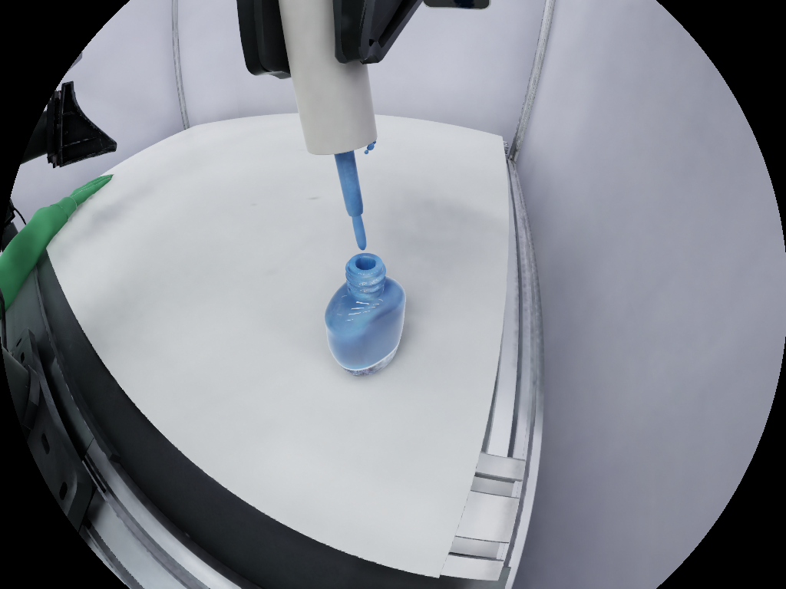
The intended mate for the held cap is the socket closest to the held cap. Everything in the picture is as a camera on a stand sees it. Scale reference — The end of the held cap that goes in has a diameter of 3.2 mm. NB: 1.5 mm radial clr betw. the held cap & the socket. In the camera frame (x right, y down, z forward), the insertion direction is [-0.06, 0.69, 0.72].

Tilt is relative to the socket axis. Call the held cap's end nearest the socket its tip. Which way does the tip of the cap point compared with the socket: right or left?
Right
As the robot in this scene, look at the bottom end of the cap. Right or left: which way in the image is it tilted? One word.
right
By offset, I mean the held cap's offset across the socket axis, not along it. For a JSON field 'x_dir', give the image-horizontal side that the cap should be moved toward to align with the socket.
right
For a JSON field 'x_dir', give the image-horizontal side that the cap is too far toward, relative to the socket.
left
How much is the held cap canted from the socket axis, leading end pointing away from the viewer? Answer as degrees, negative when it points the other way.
4
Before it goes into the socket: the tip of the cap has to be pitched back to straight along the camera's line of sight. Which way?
Toward the lens
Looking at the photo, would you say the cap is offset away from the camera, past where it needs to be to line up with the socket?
Yes
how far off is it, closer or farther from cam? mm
farther, 3.2 mm
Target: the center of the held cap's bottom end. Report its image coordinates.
x=363, y=248
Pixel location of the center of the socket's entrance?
x=365, y=262
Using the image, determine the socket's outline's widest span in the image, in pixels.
20 px
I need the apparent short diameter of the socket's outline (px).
13 px
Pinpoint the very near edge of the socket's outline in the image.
x=365, y=269
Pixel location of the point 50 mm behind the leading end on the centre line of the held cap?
x=330, y=78
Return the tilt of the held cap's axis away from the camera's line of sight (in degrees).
50°
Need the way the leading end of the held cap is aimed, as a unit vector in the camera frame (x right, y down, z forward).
[0.08, 0.63, 0.78]
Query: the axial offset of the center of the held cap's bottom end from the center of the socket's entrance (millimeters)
2.9 mm
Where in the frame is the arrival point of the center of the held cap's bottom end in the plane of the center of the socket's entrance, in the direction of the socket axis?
x=363, y=256
